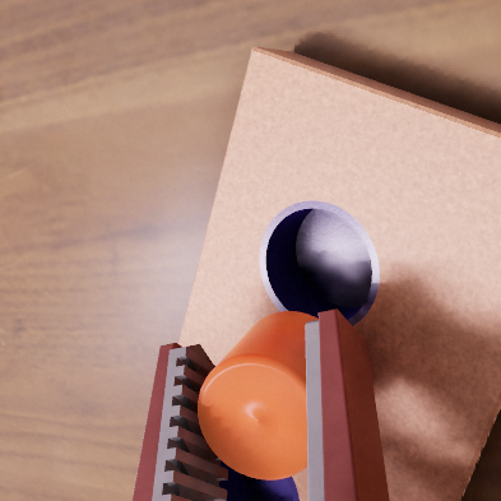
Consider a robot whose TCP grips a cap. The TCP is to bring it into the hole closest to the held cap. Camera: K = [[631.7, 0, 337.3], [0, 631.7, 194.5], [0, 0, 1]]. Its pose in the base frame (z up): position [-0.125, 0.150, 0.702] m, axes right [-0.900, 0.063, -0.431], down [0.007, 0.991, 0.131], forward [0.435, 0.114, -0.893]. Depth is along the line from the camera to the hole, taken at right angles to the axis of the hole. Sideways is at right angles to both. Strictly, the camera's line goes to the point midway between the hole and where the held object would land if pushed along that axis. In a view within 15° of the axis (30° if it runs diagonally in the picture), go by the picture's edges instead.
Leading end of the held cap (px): (294, 366)
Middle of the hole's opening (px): (316, 267)
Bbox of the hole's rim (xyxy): [265, 208, 371, 325]
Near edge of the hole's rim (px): (361, 237)
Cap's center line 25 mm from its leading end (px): (257, 421)
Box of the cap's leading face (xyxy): [239, 310, 352, 420]
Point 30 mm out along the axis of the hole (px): (244, 304)
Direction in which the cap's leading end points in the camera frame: [0.22, -0.17, 0.96]
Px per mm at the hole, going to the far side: 3.7
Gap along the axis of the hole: 5.1 mm
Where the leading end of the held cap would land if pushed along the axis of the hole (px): (305, 358)
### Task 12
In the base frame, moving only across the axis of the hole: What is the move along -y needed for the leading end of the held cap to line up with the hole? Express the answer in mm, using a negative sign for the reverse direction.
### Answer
22.6
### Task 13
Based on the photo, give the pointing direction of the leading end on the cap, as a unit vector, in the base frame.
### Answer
[0.21, -0.04, -0.98]
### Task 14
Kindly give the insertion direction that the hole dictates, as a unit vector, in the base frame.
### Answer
[0.00, 0.00, -1.00]
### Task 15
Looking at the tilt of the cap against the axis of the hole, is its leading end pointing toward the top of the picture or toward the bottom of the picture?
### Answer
Up
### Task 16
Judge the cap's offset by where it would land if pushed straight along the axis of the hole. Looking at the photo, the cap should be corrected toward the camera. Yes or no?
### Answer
Yes
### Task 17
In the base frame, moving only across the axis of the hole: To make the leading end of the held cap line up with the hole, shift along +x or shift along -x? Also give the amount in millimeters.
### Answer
-x, 4.8 mm
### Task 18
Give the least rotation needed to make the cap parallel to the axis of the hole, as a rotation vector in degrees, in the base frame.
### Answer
[2, 12, 0]
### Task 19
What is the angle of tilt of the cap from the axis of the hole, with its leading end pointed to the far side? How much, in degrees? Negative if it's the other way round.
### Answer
9
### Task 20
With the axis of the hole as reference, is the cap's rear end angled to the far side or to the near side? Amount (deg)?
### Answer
Near side, 9°
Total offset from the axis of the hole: 23.1 mm
